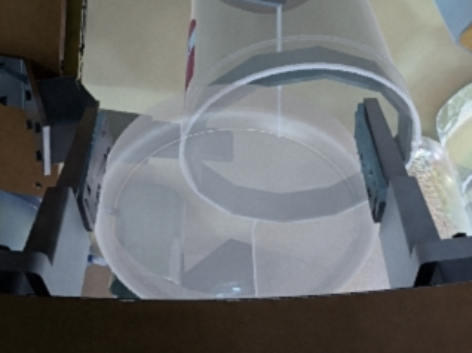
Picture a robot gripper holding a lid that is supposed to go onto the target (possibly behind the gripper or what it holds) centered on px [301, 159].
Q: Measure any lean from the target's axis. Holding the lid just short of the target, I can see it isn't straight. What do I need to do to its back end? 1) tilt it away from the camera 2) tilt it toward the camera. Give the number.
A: 1

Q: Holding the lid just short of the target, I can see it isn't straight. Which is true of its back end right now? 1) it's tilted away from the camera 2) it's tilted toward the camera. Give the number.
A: 2

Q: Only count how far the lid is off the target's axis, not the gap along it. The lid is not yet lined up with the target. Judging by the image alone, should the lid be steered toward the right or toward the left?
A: Toward the right

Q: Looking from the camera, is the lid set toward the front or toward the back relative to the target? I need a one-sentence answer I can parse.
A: It is set toward the front.

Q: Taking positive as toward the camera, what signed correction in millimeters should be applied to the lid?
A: -4.1 mm
